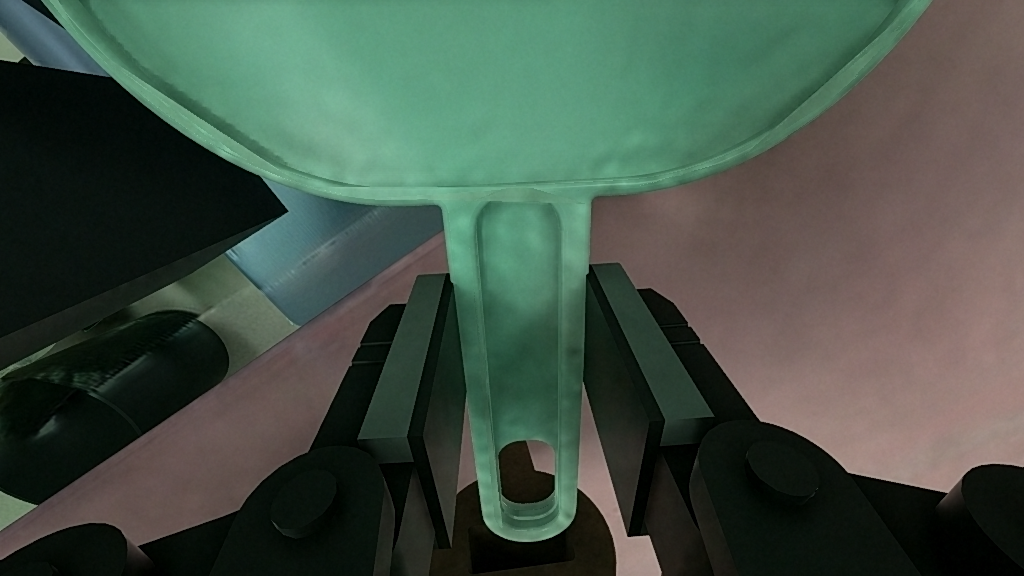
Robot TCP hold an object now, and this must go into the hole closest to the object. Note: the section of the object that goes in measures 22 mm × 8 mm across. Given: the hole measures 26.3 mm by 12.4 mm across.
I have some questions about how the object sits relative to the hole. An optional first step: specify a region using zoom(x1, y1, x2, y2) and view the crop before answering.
zoom(370, 146, 800, 576)
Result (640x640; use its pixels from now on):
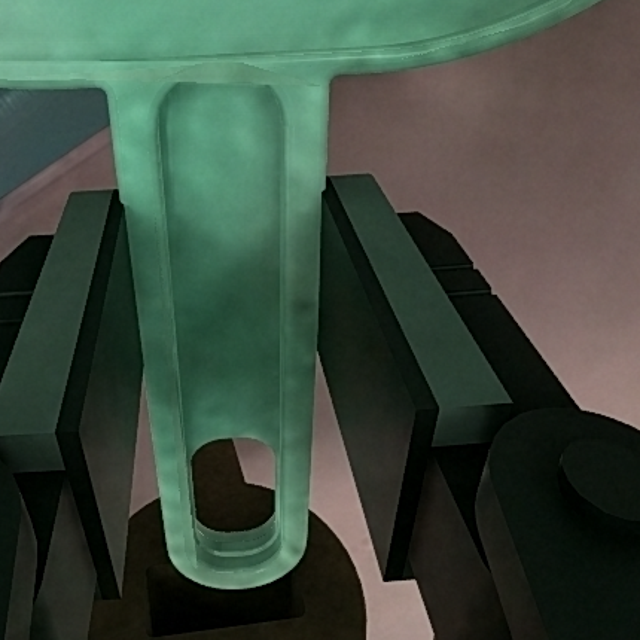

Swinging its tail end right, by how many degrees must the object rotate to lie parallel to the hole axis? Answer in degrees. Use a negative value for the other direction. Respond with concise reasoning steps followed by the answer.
Leading end at (237, 569)
50 mm back along its center line: (226, 303)
If it were straight, that would be at (228, 299)
The difference has a component of 2.5 px left
At about 7.7 px/mm, that's 2.5 / 7.7 = 0.3 mm
Its tail end leans asin(0.3 / 50) = 0° that way
=> 0

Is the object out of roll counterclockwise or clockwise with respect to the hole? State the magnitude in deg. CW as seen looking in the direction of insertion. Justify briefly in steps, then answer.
Across its leading end, its midline runs from (203, 571) to (272, 567)
Matched to the hole, that would run from (203, 573) to (271, 564)
So it's rolled about 4° clockwise
=> 4 degrees clockwise

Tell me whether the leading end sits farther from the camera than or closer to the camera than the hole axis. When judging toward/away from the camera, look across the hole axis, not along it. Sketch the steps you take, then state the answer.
Leading end at (237, 569), hole at (222, 590)
Gap along the axis ≈ 7.9 mm
Pushed straight in, it lands at (238, 602)
Its miss has a component of 12.9 px closer to the camera
Scale that way ≈ 5.8 px/mm
Offset = 12.9 / 5.8 = 2.2 mm
=> closer

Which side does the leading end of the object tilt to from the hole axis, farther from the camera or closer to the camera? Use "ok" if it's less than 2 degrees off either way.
ok
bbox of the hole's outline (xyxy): [144, 548, 307, 638]
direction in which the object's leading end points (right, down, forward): [0.05, 0.92, 0.39]
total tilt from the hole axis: 1 degree
